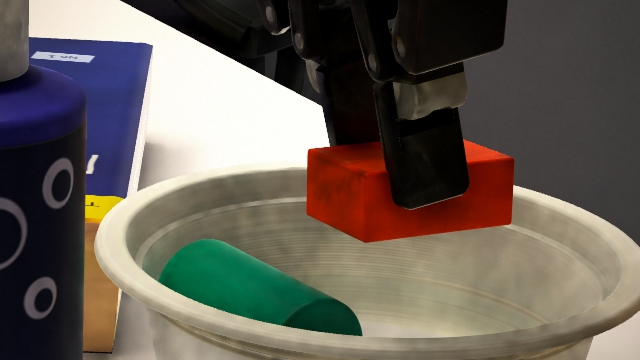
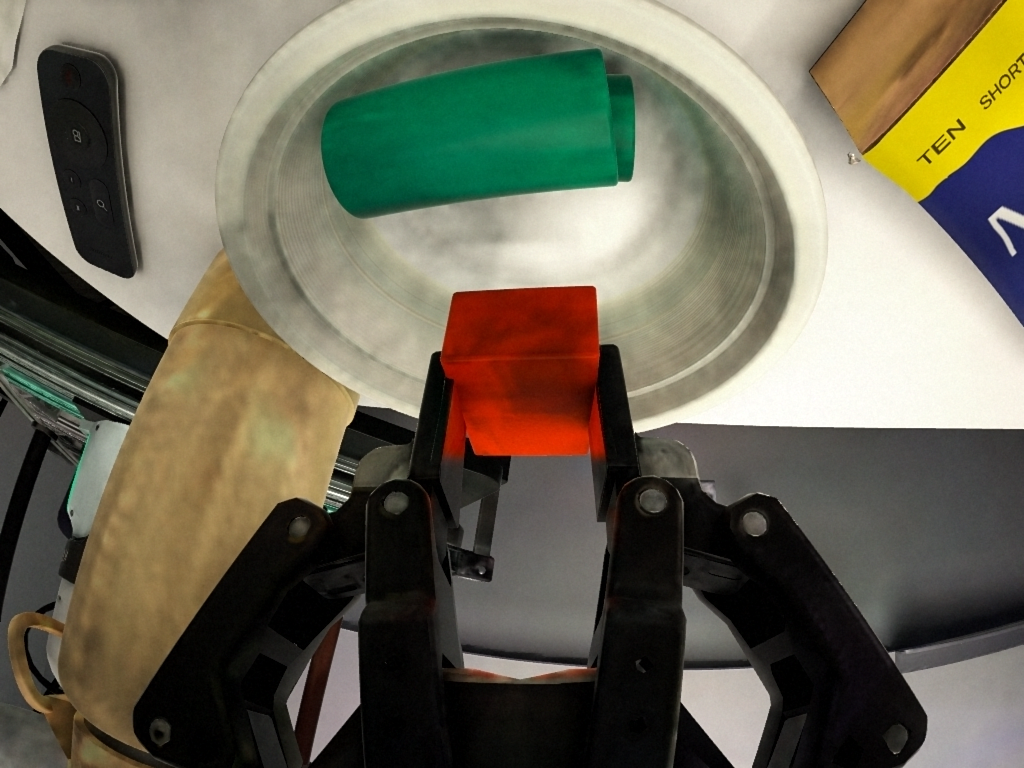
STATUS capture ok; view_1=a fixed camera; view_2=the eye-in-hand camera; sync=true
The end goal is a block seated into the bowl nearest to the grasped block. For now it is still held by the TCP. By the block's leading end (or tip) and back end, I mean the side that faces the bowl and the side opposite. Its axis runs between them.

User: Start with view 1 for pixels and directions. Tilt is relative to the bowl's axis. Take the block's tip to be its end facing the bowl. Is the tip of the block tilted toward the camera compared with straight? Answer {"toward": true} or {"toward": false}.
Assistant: {"toward": true}
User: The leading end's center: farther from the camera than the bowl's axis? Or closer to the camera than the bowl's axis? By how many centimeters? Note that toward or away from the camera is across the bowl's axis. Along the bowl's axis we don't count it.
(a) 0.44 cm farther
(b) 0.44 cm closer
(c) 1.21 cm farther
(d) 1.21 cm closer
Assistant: c
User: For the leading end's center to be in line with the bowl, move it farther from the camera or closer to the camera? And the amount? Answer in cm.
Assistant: closer, 1.21 cm
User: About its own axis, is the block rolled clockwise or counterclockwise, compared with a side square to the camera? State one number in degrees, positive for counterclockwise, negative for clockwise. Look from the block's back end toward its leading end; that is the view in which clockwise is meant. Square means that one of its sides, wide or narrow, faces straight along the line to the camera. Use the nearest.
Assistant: 30
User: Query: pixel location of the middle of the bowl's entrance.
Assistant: (373, 243)
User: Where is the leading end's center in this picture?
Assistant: (408, 220)
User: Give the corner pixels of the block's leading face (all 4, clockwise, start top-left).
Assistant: (305, 215), (452, 198), (512, 225), (360, 245)
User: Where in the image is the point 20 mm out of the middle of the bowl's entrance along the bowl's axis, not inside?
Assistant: (378, 175)
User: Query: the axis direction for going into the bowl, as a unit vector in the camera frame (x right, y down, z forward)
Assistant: [-0.05, 0.95, 0.30]
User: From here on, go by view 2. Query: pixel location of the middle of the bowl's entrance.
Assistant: (504, 303)
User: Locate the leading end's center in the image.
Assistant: (529, 349)
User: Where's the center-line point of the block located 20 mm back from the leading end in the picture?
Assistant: (525, 416)
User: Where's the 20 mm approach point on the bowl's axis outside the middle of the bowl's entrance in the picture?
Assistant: (492, 370)
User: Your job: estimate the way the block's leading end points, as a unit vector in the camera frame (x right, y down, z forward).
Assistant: [0.06, -0.84, 0.53]
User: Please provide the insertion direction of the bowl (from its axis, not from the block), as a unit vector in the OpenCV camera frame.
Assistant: [0.13, -0.84, 0.52]
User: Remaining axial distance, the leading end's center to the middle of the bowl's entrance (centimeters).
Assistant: 0.34 cm
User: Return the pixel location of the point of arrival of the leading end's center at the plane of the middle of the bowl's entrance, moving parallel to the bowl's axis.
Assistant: (530, 339)
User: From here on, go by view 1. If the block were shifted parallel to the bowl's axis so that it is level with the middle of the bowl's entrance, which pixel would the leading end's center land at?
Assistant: (407, 231)
